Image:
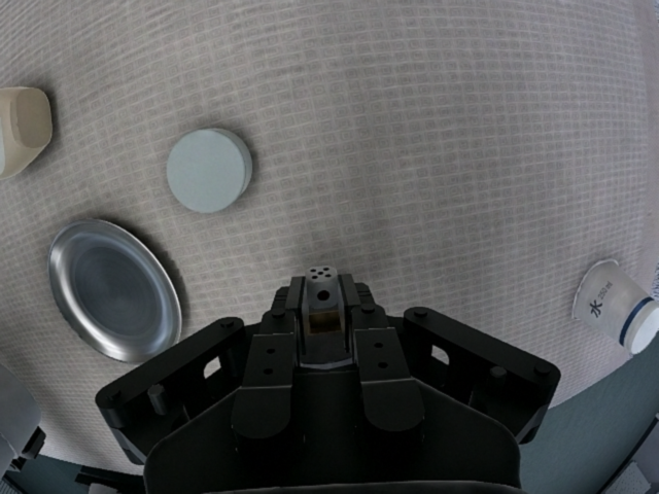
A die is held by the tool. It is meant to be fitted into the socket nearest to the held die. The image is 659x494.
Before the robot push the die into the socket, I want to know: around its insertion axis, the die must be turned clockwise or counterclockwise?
Clockwise
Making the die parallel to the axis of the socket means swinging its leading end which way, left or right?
Right
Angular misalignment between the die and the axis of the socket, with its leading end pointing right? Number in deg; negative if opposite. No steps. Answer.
-5
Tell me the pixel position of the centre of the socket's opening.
[324, 322]
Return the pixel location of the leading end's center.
[322, 300]
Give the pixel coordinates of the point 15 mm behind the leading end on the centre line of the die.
[320, 275]
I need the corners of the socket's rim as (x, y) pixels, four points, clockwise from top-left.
[307, 315], [340, 310], [342, 329], [307, 334]
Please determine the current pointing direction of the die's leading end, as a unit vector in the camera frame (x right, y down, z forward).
[0.04, 0.90, 0.43]
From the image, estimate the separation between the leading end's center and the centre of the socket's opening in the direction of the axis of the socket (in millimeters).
15 mm
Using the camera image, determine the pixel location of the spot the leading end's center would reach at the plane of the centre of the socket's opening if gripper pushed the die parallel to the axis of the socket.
[326, 322]
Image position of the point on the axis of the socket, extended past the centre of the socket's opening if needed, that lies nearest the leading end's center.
[320, 299]
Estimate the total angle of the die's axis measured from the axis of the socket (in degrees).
6°
